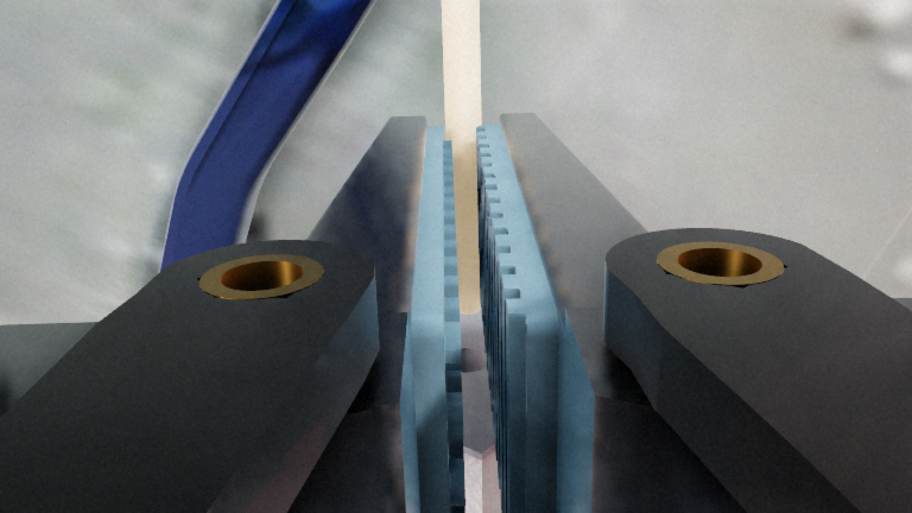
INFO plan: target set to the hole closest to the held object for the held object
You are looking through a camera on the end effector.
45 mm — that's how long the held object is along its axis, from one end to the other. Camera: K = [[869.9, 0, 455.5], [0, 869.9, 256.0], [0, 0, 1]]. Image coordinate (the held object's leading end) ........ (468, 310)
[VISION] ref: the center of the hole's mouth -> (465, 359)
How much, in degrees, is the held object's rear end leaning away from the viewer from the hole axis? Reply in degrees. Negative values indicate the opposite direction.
3.7
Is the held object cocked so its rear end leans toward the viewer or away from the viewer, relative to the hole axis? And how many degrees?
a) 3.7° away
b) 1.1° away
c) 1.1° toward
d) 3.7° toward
a
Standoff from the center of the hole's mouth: 6 mm
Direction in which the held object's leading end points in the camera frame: [0.03, 0.95, 0.30]
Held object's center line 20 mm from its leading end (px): (464, 161)
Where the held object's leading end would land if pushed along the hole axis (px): (468, 350)
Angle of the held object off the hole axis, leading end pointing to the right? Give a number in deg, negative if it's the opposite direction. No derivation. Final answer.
0.9
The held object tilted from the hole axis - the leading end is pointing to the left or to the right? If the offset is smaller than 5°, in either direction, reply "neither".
neither
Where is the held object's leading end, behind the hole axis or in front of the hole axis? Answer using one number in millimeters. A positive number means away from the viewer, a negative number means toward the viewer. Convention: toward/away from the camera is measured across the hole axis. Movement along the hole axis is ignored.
3
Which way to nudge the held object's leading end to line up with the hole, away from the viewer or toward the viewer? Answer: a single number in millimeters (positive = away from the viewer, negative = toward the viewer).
-3
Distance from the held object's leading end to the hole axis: 3 mm
